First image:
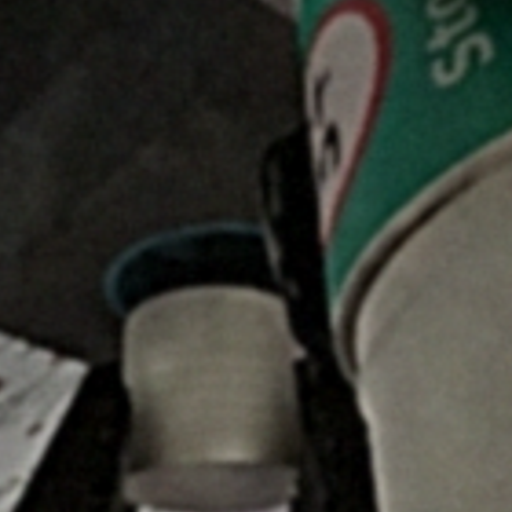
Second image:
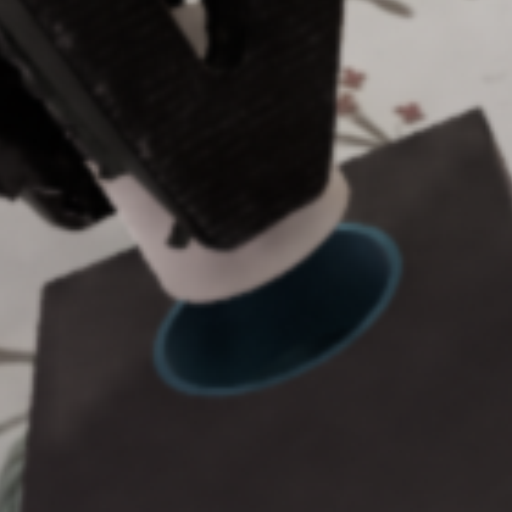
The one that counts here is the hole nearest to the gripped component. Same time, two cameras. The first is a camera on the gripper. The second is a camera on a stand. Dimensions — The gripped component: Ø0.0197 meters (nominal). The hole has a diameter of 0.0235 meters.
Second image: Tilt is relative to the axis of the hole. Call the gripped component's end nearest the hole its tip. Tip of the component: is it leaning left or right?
Right.
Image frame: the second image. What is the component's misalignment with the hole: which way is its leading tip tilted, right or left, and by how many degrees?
Right, 3 degrees
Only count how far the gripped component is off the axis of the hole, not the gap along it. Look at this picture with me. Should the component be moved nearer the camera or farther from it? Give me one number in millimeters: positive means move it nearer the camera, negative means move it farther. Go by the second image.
+1.2 mm
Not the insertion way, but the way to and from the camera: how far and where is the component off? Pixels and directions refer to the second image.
1.2 mm too far from the camera
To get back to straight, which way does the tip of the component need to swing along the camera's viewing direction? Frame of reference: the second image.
Away from the camera
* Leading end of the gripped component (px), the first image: (213, 328)
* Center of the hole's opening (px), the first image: (212, 286)
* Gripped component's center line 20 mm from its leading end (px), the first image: (216, 488)
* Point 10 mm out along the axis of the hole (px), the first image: (219, 356)
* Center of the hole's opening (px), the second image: (275, 306)
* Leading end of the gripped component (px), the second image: (254, 235)
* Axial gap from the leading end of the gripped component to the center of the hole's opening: 7.1 mm
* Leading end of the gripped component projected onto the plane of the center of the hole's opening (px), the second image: (284, 293)
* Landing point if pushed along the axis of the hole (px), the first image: (209, 279)
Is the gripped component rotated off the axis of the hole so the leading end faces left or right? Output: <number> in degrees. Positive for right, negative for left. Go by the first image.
+4
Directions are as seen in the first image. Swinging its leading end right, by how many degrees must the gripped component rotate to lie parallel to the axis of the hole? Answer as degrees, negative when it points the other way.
-4
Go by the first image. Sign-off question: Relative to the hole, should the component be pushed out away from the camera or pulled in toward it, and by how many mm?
Out away from the camera, 1.8 mm
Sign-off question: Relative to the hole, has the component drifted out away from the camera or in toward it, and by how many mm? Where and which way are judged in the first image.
In toward the camera, 1.8 mm
